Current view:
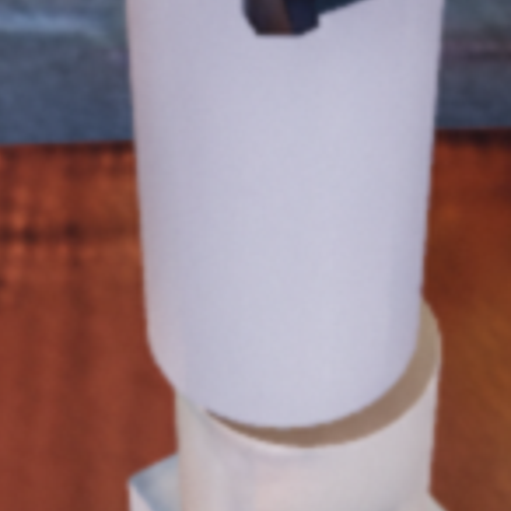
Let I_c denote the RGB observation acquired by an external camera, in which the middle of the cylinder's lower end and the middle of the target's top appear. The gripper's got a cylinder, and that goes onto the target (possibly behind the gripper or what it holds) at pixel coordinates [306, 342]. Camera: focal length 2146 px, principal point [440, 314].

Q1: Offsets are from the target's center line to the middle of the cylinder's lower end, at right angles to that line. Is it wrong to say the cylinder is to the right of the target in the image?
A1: Yes
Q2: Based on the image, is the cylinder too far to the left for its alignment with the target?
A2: Yes
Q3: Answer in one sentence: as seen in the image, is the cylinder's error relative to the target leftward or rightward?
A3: Its error is leftward.
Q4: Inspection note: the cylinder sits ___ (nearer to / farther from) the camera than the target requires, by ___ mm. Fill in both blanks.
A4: Farther from, 2.2 mm
